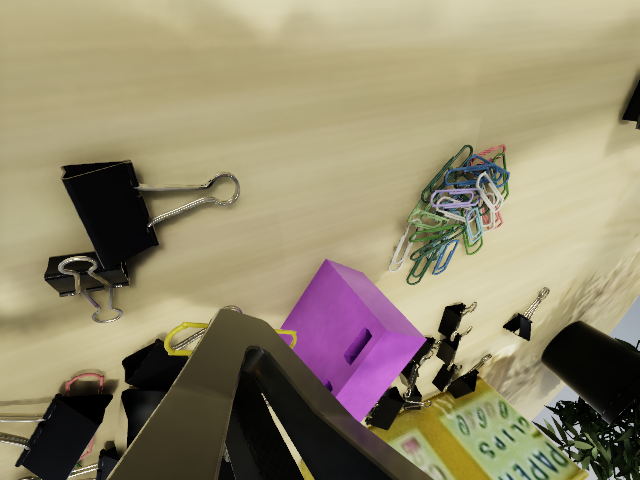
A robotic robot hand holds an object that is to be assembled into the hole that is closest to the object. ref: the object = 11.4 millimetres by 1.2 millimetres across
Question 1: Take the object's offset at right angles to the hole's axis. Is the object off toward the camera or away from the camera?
away from the camera
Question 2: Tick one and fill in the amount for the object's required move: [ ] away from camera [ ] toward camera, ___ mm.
Toward camera, 2 mm
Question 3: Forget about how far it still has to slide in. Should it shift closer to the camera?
Yes
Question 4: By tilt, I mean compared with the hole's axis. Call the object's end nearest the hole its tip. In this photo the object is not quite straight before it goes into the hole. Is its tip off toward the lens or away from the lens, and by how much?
Away from the lens, 6°
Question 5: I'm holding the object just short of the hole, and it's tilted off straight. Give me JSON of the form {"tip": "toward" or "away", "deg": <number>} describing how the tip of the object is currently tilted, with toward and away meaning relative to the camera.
{"tip": "away", "deg": 6}
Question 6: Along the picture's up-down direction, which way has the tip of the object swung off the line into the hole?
Upward
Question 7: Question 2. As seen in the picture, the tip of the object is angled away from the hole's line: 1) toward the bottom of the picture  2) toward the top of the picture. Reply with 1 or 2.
2
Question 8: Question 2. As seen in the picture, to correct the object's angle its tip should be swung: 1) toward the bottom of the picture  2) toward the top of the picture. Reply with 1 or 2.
1
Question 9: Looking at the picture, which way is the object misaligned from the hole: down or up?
Down
